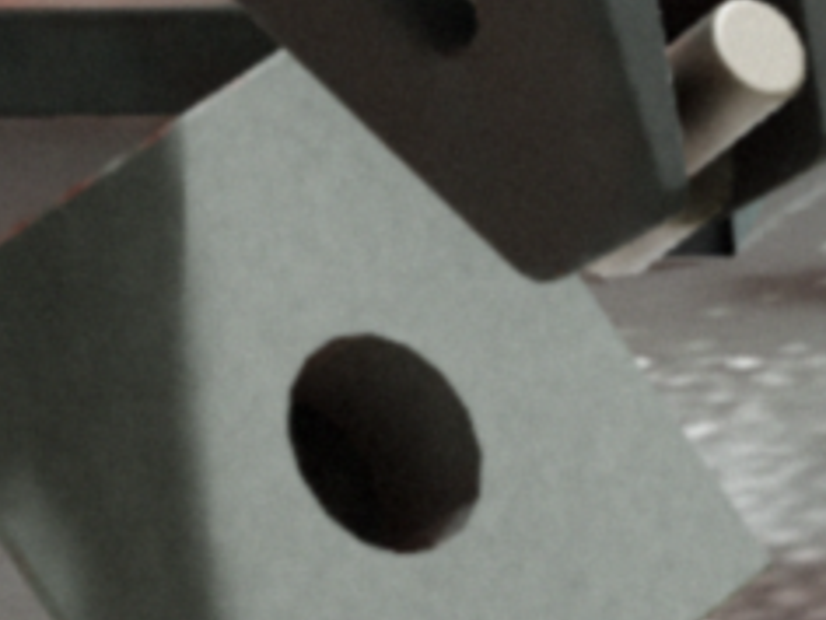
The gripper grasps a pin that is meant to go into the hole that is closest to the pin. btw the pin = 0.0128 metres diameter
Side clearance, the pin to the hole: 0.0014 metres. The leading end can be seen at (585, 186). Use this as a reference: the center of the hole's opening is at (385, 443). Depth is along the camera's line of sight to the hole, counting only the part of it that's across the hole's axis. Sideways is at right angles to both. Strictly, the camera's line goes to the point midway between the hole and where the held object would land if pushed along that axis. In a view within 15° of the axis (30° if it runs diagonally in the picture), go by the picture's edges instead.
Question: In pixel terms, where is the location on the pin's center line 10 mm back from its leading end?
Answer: (673, 116)

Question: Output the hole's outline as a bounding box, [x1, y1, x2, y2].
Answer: [287, 333, 481, 554]

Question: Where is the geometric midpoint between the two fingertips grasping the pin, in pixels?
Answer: (693, 218)

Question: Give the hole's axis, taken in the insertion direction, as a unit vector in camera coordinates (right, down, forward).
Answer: [-0.63, 0.33, 0.70]

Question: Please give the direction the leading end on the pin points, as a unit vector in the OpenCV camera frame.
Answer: [-0.59, 0.40, 0.70]

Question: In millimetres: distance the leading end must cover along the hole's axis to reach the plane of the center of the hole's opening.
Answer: 35.0 mm

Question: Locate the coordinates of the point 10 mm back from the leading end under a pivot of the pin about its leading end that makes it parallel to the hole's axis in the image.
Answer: (679, 127)

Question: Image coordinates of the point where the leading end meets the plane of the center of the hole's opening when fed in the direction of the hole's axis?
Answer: (279, 376)

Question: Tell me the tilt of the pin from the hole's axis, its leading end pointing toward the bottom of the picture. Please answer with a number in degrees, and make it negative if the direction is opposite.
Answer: +5

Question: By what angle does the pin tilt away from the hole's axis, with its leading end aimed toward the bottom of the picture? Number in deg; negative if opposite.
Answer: +5

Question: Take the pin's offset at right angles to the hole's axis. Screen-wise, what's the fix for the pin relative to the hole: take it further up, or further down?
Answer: Take it further down on the screen.

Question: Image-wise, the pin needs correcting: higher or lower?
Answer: Lower

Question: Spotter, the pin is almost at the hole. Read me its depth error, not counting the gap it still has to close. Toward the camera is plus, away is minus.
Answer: +4.8 mm

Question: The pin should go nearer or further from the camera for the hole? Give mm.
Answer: Further, 4.8 mm.
